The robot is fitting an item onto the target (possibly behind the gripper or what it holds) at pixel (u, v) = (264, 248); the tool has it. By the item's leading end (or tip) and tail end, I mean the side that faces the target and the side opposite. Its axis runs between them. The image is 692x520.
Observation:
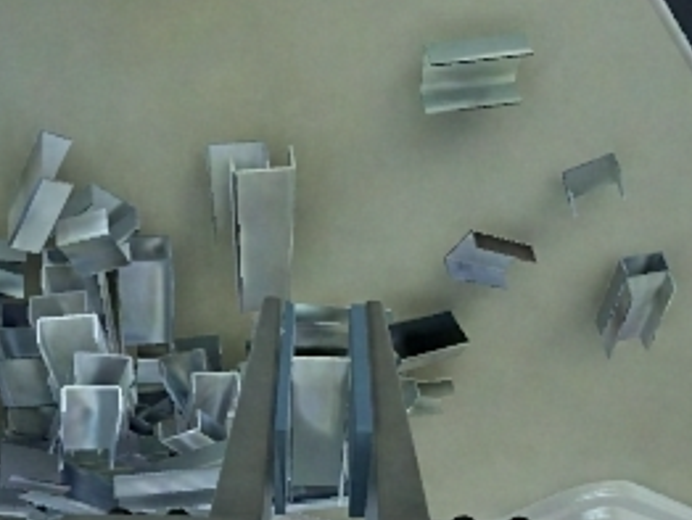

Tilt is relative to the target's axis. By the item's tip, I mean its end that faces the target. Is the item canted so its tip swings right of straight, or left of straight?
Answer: Right
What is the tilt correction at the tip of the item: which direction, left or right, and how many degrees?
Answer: Left, 9.2°
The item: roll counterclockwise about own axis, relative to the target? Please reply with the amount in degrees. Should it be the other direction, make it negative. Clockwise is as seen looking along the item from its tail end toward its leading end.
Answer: +0.7
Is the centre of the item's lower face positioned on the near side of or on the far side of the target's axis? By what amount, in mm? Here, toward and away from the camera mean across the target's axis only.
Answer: 22.0 mm to the far side
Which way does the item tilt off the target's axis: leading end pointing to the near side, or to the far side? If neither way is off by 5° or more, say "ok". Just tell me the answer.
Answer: far side
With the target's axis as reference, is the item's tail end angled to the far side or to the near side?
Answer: near side
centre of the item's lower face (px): [318, 426]
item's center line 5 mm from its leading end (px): [318, 445]
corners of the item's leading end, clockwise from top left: [290, 356], [353, 358], [341, 483], [290, 482]
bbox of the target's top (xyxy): [230, 168, 296, 314]
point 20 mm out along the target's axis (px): [276, 324]
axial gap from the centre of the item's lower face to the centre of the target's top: 34.4 mm
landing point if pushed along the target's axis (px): [297, 301]
